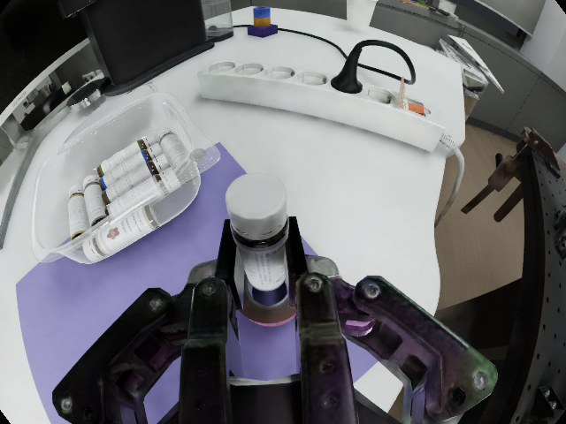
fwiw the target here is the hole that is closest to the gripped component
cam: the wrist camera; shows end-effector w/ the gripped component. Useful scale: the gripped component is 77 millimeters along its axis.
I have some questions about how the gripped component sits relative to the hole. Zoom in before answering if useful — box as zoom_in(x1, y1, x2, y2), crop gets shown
zoom_in(190, 190, 340, 340)
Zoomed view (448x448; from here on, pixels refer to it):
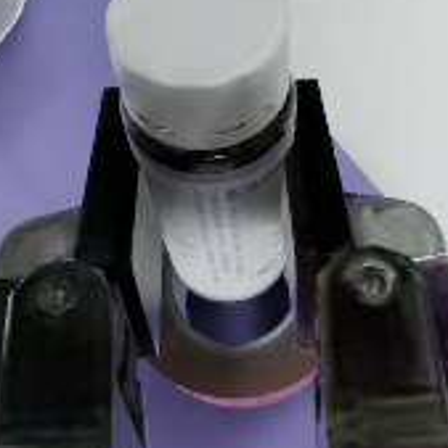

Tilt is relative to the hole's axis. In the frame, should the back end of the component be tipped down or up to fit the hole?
down

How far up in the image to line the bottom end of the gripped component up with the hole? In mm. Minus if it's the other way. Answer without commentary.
-4

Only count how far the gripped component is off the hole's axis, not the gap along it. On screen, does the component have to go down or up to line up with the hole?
Down

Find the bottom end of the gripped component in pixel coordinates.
[230, 252]

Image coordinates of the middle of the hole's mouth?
[235, 282]

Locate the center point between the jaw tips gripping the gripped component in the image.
[216, 131]

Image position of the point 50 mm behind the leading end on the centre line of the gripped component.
[212, 130]

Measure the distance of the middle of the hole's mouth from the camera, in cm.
15.5 cm

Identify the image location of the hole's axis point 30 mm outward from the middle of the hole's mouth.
[227, 244]

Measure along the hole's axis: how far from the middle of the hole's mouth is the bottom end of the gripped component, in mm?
Hard to tell from nearly end-on: about 0 to 15 mm. A side view would settle it.

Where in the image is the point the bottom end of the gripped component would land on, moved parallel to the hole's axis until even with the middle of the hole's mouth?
[232, 263]
